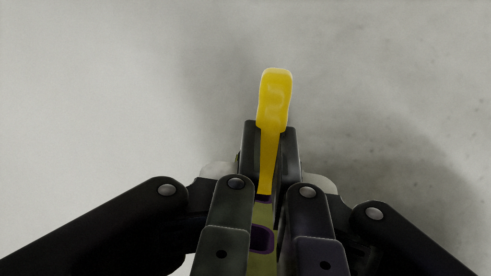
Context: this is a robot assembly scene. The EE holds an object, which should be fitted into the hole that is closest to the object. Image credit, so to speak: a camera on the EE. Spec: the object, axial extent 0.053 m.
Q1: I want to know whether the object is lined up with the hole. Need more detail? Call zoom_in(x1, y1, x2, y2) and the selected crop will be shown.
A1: zoom_in(140, 46, 370, 276)
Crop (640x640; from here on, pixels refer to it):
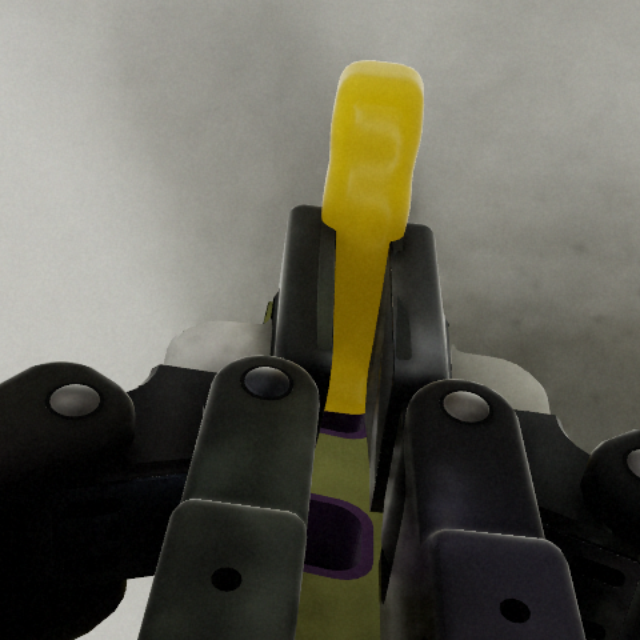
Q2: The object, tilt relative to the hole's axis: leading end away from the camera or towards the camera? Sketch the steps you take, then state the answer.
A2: If it were straight, the object would be seen about 62° from end-on
It's seen about 53° from end-on
Its tail end leans 62 - 53 = 9° towards the camera, so its leading end points away from the camera
So: Away
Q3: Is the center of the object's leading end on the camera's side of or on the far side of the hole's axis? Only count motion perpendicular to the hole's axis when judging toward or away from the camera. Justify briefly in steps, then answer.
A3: Leading end at [339, 398], hole at [307, 530]
Gap along the axis ≈ 22.1 mm
Pushed straight in, it lands at [309, 517]
Its miss has a component of 12.4 px away from the camera
Scale that way ≈ 3.65 px/mm
Offset = 12.4 / 3.65 = 3.4 mm
So: Far side
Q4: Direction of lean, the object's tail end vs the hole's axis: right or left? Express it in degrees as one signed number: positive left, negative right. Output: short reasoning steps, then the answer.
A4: Leading end at [339, 398]
50 mm back along its center line: [380, 90]
If it were straight, that would be at [420, 80]
The difference has a component of 35.3 px left
At about 7.53 px/mm, that's 35.3 / 7.53 = 4.7 mm
Its tail end leans asin(4.7 / 50) = 5° that way, so its leading end points right
So: 5
